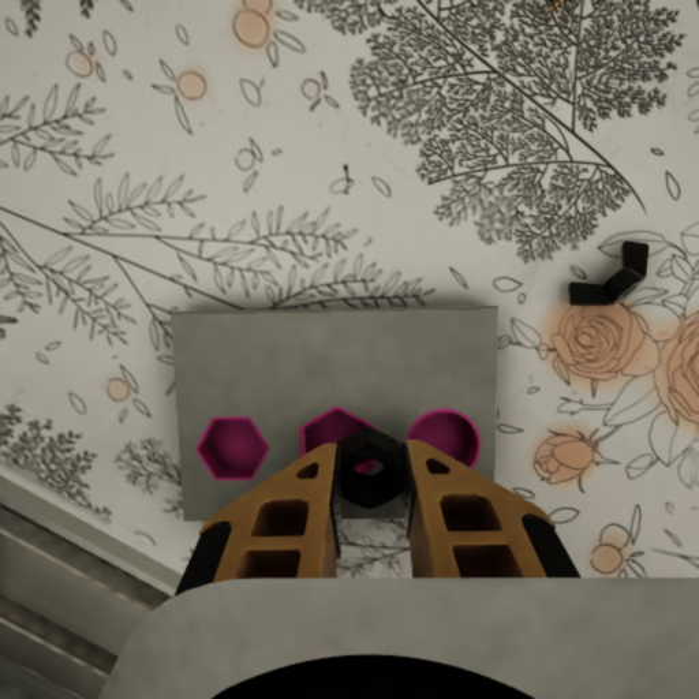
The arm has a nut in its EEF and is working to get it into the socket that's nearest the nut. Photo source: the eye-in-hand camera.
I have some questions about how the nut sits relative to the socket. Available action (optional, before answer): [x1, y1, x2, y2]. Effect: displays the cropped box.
[250, 300, 480, 530]
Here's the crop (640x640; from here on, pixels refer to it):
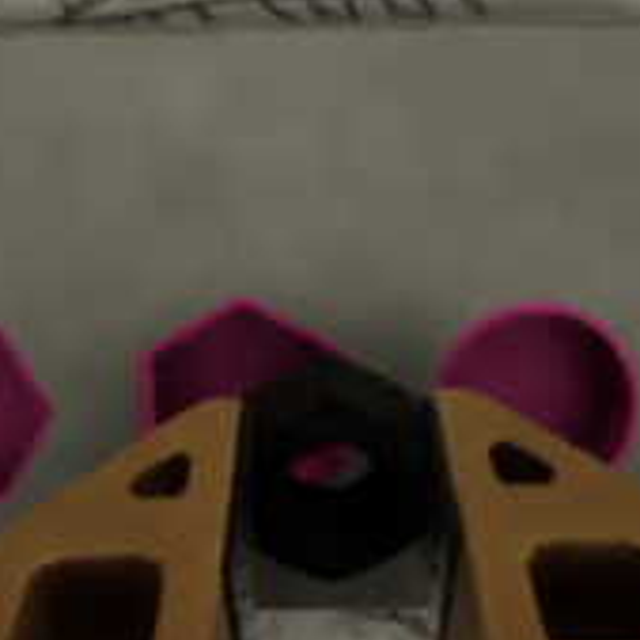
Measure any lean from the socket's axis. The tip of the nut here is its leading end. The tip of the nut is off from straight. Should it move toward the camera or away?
away
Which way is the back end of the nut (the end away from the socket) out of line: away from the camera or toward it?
Away from the camera
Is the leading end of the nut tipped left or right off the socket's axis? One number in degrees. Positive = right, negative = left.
0
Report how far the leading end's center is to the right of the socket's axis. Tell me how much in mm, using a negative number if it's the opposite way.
+8.9
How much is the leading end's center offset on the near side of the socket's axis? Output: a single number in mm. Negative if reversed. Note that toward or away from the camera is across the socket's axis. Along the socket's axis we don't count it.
+0.4
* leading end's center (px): (328, 437)
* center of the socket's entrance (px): (243, 410)
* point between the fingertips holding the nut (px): (328, 412)
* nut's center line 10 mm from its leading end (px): (331, 495)
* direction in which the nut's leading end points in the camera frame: [0.01, -0.30, 0.95]
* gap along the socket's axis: 9.4 mm
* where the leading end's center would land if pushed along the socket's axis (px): (325, 407)
